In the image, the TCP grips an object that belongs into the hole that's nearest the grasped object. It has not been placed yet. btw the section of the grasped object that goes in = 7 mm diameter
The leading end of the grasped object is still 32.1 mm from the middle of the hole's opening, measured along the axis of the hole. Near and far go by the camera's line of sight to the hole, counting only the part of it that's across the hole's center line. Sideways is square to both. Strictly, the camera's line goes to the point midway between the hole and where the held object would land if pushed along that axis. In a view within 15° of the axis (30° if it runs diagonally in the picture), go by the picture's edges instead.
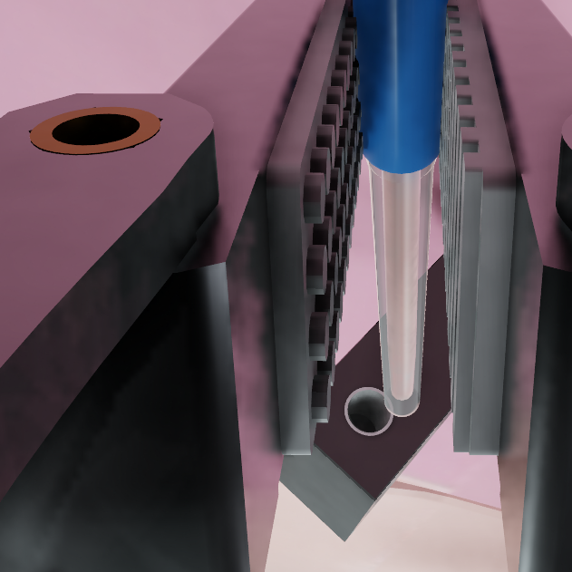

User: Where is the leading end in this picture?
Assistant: (402, 401)
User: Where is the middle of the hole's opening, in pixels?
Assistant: (369, 410)
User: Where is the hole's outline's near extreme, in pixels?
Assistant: (358, 429)
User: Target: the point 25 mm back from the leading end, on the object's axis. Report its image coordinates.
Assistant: (401, 347)
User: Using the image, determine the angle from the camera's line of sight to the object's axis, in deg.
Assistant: 21
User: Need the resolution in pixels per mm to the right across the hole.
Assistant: 4.5
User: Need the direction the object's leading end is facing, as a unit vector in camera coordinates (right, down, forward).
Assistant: [-0.02, 0.58, 0.81]
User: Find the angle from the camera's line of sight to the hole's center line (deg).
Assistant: 23
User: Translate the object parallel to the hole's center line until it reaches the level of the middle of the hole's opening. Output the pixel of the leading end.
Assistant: (369, 454)
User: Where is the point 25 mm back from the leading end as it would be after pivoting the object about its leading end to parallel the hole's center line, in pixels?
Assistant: (435, 348)
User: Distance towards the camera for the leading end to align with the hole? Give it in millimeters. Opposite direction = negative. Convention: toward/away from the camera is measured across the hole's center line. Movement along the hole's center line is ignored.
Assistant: -8.4
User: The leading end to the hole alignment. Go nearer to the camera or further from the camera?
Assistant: further
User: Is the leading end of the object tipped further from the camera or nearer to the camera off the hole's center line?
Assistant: further
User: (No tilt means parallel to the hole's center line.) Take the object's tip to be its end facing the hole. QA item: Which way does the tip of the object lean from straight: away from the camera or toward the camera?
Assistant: The tip leans 6° away from the camera.
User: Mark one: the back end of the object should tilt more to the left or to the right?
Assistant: right
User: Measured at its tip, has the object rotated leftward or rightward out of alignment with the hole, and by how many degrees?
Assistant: Rightward, 11°
